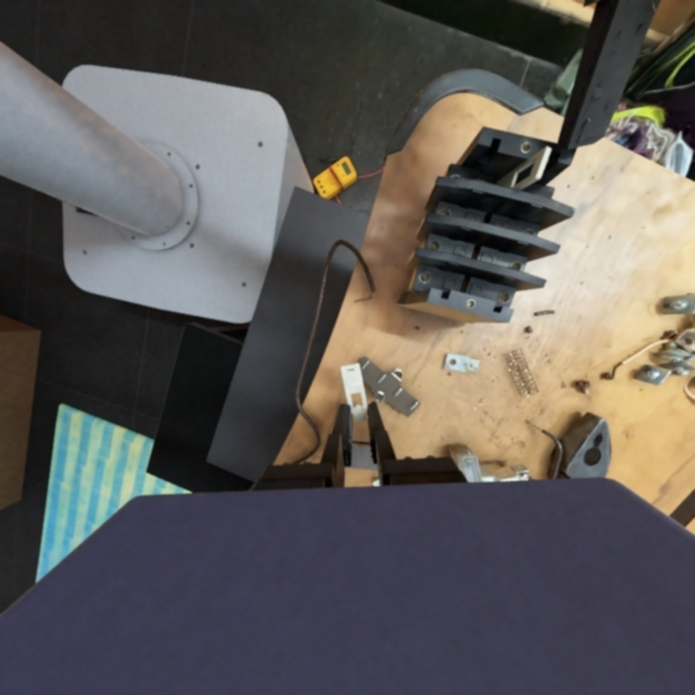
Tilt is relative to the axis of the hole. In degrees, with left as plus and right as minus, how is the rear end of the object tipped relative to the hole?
+13°
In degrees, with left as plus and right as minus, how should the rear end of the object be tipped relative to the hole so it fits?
-13°
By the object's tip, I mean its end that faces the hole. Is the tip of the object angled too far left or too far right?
Too far right
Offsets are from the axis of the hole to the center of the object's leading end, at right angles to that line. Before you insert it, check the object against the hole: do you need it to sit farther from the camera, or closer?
Closer
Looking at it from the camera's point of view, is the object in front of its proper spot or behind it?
behind
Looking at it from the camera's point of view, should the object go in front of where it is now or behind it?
front
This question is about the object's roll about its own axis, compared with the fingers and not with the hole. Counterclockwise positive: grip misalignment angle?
-8°
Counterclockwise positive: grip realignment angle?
+8°
